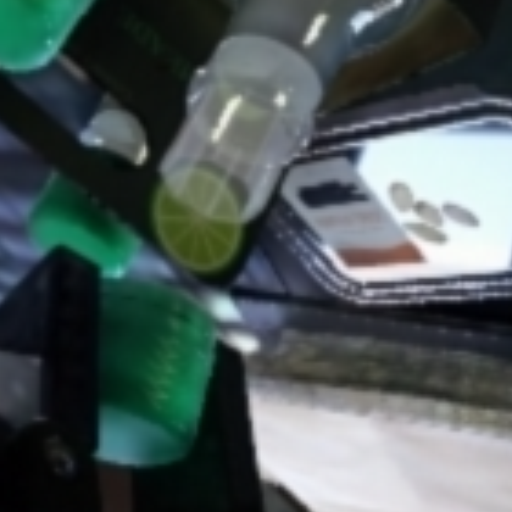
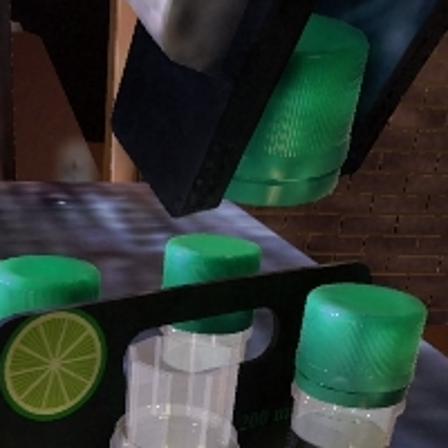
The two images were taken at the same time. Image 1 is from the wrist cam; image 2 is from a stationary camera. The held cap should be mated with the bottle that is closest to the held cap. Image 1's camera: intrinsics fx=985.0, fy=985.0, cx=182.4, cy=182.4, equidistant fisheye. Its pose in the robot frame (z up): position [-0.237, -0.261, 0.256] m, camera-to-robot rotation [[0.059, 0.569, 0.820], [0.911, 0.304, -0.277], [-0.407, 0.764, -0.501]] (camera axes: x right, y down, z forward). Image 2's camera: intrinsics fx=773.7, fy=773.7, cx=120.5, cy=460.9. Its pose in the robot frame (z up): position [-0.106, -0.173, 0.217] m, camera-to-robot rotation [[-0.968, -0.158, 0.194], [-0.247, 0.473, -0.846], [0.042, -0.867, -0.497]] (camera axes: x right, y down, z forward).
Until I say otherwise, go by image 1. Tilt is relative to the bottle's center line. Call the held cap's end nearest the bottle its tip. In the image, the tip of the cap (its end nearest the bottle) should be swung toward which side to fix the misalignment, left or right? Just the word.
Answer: right

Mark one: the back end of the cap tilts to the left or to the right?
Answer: right

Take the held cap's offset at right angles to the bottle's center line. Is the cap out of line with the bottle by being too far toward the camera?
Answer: Yes

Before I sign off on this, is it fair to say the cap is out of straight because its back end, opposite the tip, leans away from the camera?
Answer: No

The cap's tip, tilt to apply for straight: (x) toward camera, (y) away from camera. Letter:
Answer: x
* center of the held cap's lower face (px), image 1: (138, 319)
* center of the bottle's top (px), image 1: (210, 189)
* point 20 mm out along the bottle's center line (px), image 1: (165, 276)
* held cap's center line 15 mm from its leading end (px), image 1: (117, 401)
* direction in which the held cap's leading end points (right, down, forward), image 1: [0.20, -0.78, 0.59]
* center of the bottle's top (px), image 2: (182, 354)
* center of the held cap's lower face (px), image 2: (256, 172)
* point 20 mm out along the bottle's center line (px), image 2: (192, 246)
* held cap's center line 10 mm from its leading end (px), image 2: (267, 106)
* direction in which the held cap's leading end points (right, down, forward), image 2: [-0.04, 0.73, 0.68]
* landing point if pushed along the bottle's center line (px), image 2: (233, 366)
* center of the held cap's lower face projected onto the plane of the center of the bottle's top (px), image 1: (219, 162)

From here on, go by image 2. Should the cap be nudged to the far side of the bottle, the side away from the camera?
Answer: Yes
